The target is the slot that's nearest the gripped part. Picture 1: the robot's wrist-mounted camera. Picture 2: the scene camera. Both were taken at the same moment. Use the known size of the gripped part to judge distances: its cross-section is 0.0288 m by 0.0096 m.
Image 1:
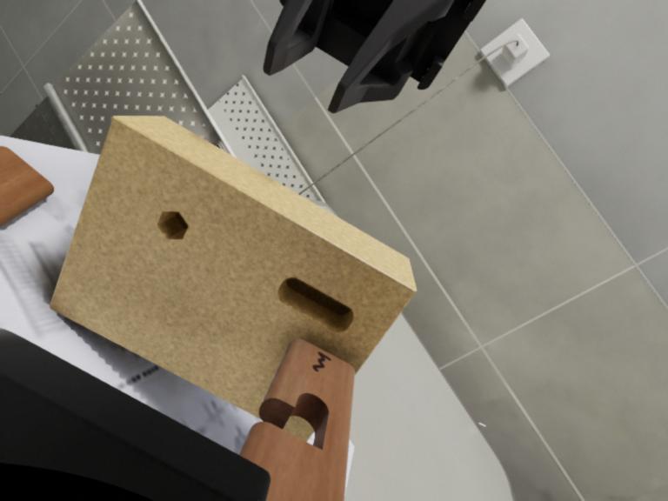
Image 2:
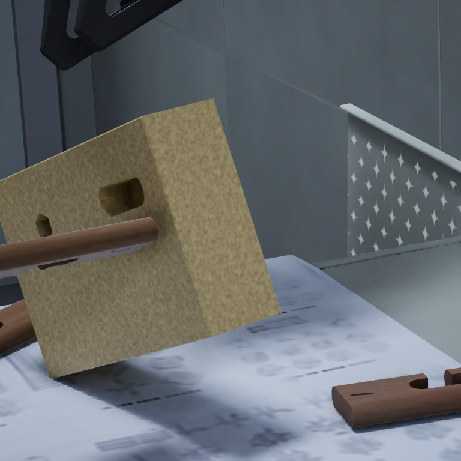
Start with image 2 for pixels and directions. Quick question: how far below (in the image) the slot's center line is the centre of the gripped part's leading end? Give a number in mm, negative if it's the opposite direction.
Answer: 16.6

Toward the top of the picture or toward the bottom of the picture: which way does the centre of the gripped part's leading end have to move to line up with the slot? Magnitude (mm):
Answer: 16.6 mm up

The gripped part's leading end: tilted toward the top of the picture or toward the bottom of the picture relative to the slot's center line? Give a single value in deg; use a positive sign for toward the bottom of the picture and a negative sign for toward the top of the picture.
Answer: 5

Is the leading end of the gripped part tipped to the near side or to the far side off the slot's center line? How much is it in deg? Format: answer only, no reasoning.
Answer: 3° to the near side

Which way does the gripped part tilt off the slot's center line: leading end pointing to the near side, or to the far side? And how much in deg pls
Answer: 3° to the near side

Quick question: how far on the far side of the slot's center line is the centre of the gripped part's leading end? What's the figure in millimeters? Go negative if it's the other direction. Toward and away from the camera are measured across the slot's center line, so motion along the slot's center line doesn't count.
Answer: -13.6

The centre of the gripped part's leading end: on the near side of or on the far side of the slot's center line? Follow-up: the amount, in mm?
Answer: 13.6 mm to the near side

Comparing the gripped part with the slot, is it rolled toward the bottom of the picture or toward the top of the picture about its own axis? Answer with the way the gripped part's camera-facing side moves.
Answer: Up

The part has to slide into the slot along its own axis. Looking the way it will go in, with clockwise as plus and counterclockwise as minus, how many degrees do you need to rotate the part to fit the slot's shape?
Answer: +3°
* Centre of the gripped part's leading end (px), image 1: (320, 361)
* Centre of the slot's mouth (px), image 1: (315, 305)
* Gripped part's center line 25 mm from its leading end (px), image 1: (311, 399)
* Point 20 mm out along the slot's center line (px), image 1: (307, 331)
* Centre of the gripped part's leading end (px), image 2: (138, 235)
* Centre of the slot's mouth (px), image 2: (121, 196)
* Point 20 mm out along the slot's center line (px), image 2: (80, 207)
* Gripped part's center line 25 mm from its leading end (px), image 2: (84, 245)
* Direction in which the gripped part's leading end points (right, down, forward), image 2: [0.81, -0.16, 0.56]
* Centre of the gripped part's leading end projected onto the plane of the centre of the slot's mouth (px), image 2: (151, 231)
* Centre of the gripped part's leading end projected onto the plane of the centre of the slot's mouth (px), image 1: (322, 352)
